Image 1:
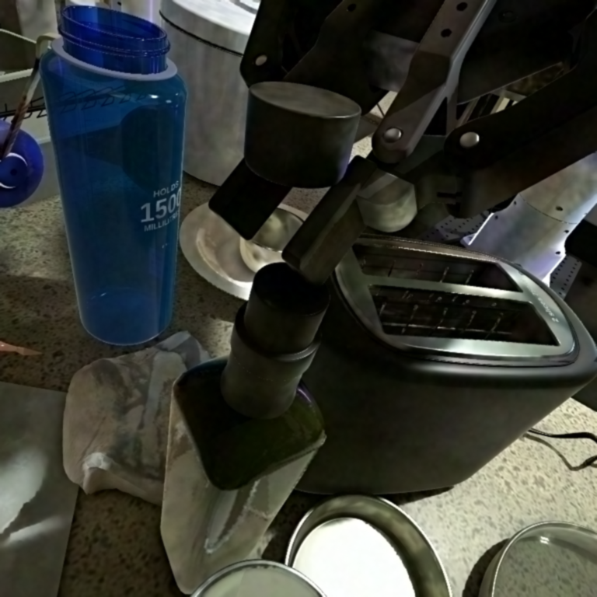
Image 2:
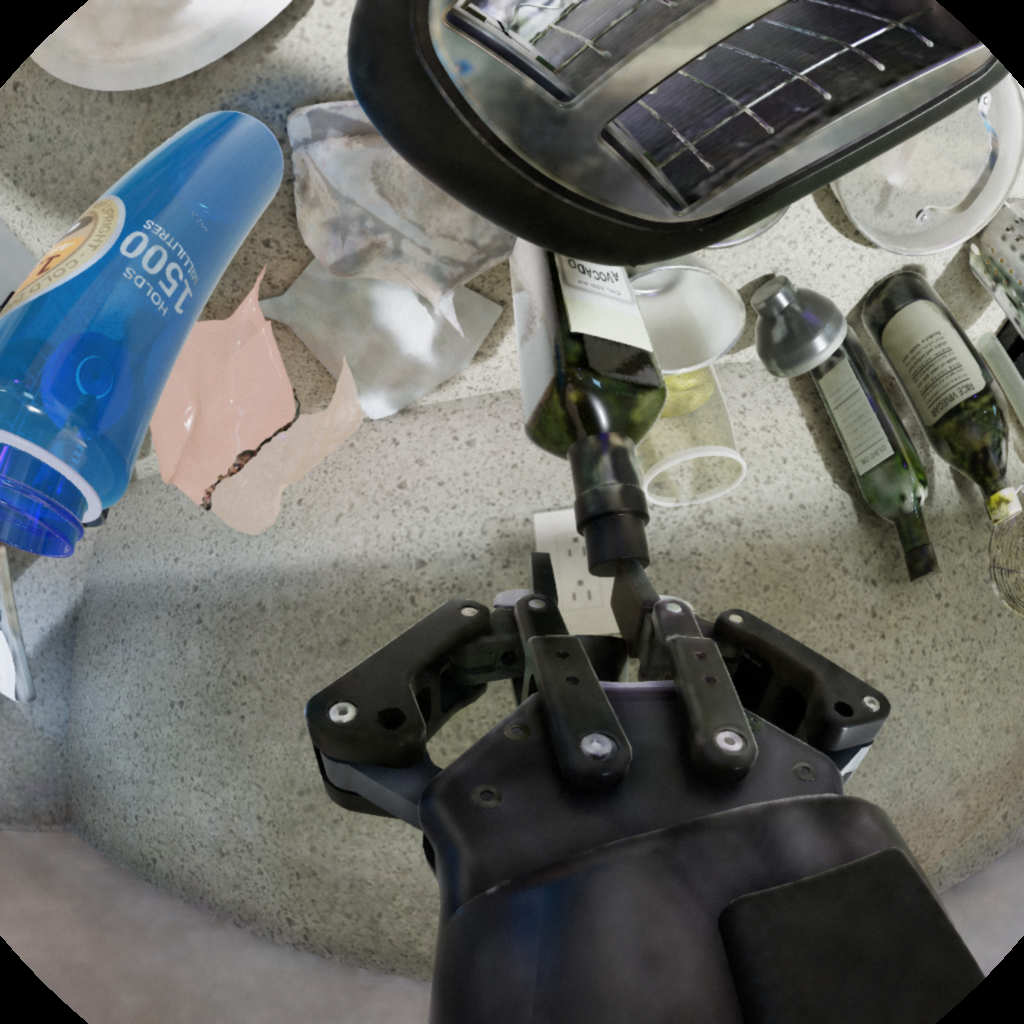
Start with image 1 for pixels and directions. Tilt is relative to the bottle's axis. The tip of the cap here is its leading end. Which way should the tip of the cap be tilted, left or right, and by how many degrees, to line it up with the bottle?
Left, 6 degrees
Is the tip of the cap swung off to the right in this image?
Yes.
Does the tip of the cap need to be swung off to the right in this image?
No.
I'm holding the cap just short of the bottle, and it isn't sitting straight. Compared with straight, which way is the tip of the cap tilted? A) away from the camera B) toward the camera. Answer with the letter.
B
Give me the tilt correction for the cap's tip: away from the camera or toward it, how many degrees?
Away from the camera, 2°
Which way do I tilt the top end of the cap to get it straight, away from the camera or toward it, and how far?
Toward the camera, 2 degrees
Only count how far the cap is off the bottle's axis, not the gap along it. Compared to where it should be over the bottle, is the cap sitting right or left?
left
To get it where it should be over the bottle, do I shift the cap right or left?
right
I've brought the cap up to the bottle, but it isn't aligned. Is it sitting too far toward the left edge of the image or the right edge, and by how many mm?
The left edge, 10.1 mm
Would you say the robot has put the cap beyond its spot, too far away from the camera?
Yes
